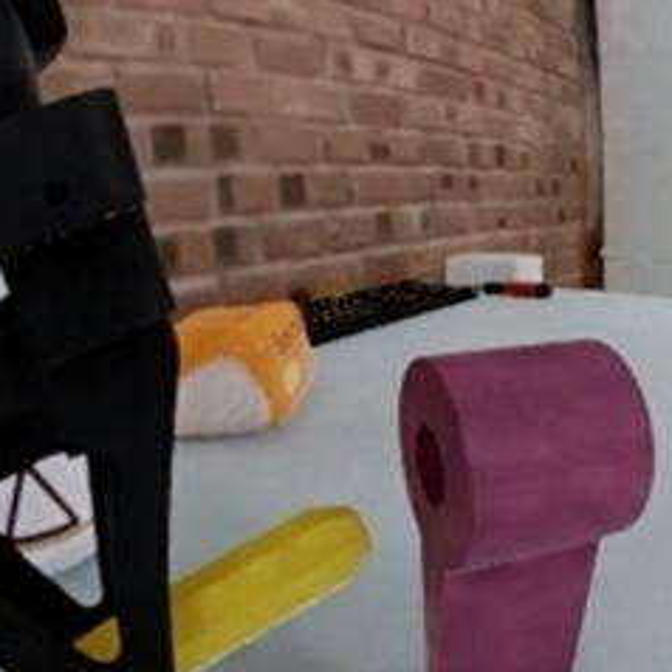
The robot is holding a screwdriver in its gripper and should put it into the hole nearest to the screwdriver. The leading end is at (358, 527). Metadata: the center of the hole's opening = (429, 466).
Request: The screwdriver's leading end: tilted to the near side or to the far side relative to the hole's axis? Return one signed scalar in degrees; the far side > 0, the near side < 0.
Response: 8
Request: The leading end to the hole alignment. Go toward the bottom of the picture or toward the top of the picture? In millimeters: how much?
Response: up, 11.0 mm
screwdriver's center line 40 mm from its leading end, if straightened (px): (184, 557)
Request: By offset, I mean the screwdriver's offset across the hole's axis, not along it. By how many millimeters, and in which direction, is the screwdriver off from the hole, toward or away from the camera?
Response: 4.7 mm away from the camera
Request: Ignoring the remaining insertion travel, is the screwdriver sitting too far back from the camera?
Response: Yes.
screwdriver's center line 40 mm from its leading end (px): (205, 616)
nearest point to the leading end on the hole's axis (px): (353, 479)
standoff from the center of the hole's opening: 17.7 mm
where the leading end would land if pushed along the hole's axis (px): (432, 514)
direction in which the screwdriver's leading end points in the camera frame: [0.79, -0.43, 0.44]
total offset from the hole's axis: 12.0 mm
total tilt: 21°
